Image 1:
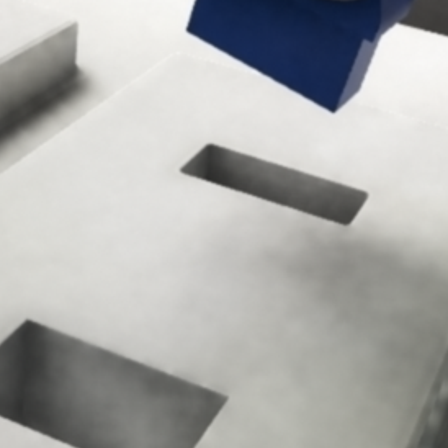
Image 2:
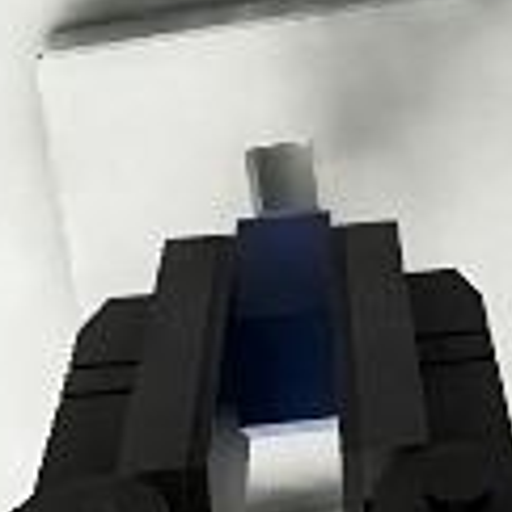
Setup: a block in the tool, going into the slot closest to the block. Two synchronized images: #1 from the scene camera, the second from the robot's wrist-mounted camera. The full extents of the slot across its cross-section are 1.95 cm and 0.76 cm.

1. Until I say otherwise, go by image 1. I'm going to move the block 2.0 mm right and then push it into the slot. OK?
No. Swing the block's back end 11° left and 5° farther from the camera, pivoting on its leading end. Roll it 4° counterclockwise, as seen from its back end. Then make that move, and push it straight in.
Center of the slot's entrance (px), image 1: [275, 181]
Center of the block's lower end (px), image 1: [272, 60]
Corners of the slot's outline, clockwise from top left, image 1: [178, 170], [209, 142], [371, 192], [348, 225]
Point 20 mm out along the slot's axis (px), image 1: [298, 10]
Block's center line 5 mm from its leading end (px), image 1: [286, 20]
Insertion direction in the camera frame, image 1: [-0.13, 0.93, 0.34]
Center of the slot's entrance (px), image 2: [289, 225]
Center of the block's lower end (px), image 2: [293, 296]
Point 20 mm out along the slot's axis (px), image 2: [285, 306]
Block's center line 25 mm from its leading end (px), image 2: [286, 365]
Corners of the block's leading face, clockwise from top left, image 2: [256, 212], [318, 207], [329, 380], [267, 386]
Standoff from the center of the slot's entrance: 13.9 mm
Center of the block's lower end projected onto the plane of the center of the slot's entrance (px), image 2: [295, 241]
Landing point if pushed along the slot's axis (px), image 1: [257, 178]
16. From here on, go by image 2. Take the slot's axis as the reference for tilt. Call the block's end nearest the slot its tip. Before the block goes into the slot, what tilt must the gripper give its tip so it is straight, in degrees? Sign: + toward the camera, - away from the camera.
+12°
